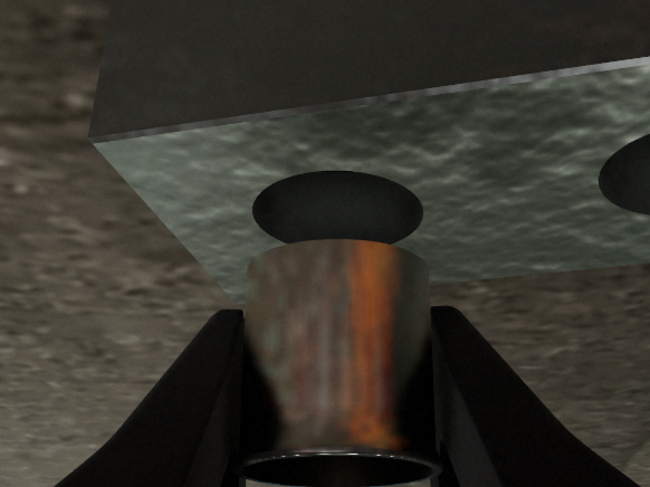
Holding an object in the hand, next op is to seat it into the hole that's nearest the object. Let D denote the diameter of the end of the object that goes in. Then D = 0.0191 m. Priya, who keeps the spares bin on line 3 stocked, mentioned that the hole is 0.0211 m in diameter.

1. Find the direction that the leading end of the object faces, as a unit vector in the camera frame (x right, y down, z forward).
[0.00, -0.89, 0.45]
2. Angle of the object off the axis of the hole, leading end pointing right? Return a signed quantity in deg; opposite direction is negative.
-1
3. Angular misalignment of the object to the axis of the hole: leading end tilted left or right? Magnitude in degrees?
1 degree left
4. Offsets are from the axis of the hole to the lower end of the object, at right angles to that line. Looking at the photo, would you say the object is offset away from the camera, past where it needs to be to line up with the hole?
No
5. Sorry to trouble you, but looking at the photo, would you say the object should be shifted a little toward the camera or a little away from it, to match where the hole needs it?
away
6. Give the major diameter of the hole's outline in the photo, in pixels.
171
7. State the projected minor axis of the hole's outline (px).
81
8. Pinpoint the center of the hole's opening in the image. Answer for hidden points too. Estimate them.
[337, 214]
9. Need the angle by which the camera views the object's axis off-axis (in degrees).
70
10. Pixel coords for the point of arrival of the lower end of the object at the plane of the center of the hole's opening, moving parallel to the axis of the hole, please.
[340, 159]
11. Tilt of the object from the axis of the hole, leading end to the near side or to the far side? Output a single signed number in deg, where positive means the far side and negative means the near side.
-6
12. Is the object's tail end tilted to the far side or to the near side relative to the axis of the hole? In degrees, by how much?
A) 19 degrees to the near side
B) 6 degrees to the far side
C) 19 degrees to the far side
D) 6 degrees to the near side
B
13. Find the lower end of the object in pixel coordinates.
[338, 271]
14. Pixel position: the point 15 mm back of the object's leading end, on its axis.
[337, 415]
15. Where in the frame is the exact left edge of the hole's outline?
[252, 212]
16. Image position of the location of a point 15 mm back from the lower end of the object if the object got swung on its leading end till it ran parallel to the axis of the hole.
[335, 411]
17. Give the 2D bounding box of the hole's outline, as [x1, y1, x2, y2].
[253, 170, 423, 252]
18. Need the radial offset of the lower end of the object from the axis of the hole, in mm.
13
